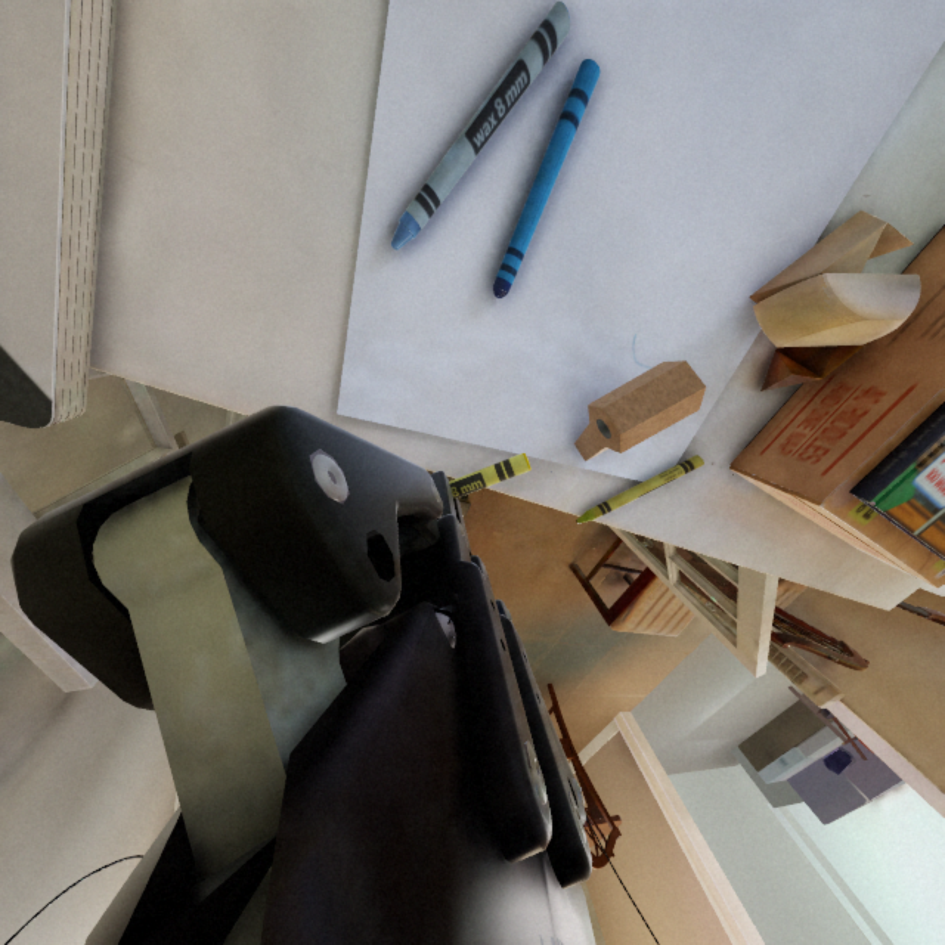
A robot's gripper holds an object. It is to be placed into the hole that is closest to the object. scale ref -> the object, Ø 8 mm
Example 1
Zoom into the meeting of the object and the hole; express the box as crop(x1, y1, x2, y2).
crop(460, 350, 660, 550)
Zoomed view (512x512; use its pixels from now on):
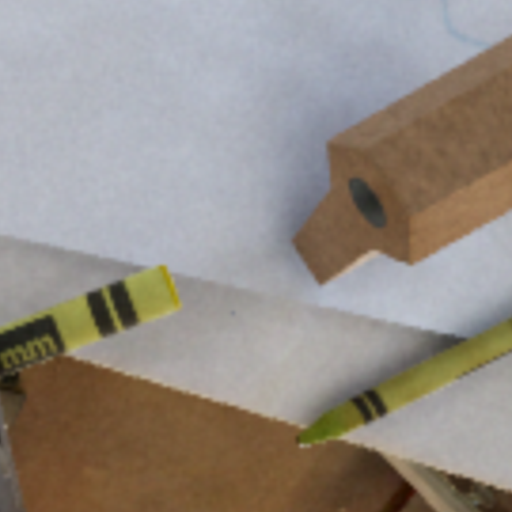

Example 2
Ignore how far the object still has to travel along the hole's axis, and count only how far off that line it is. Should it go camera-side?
No.

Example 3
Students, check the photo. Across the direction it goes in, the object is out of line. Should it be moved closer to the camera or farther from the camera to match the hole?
Farther

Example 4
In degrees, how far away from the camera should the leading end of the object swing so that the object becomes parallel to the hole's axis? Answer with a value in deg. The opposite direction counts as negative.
5

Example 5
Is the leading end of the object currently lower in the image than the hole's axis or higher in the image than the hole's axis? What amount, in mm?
4 mm higher

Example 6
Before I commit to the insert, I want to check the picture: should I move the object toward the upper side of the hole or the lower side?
Move it toward the lower side in the picture.

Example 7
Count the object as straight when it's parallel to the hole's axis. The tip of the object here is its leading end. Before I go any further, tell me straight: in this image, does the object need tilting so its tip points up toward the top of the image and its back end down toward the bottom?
Yes
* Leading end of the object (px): (173, 285)
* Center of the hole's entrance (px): (367, 202)
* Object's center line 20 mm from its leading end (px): (59, 329)
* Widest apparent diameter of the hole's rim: 52 px
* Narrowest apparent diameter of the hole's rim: 20 px
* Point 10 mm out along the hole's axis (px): (314, 232)
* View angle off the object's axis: 88°
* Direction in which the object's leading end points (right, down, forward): [0.92, -0.36, -0.15]
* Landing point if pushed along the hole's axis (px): (372, 173)
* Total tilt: 10°
